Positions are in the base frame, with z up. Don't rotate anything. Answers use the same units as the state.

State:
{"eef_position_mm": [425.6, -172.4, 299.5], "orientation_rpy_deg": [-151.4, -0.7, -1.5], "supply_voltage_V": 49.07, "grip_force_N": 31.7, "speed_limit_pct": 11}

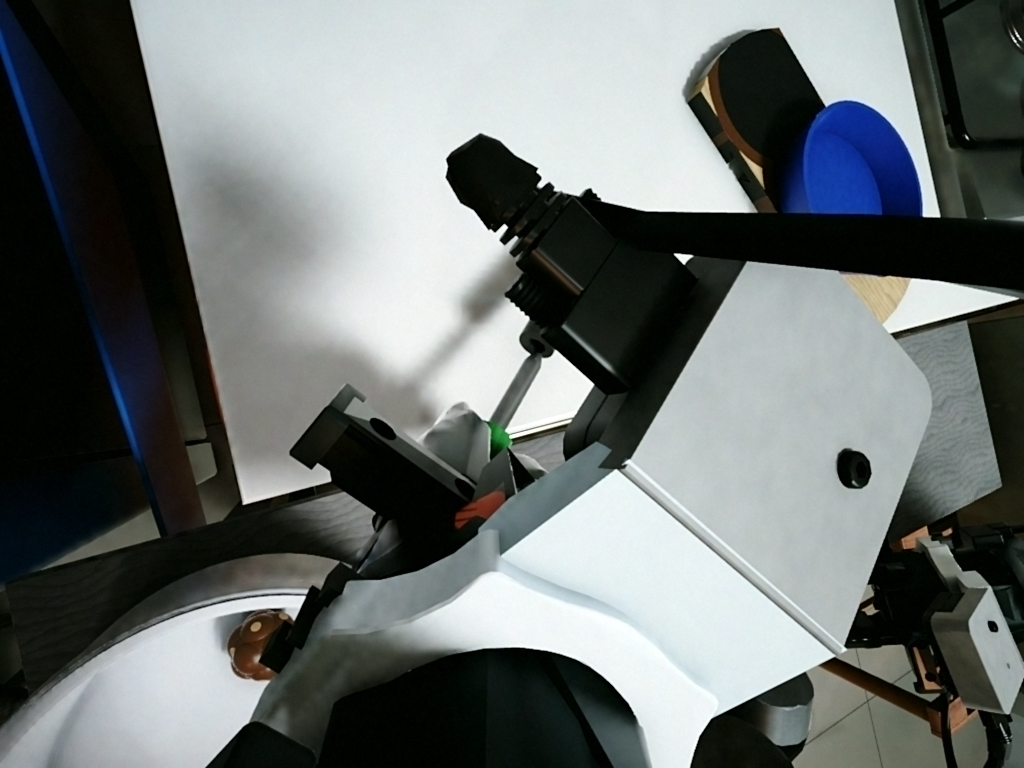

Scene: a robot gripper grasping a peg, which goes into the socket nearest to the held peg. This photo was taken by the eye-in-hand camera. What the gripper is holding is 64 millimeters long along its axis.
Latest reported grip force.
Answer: 31.7 N
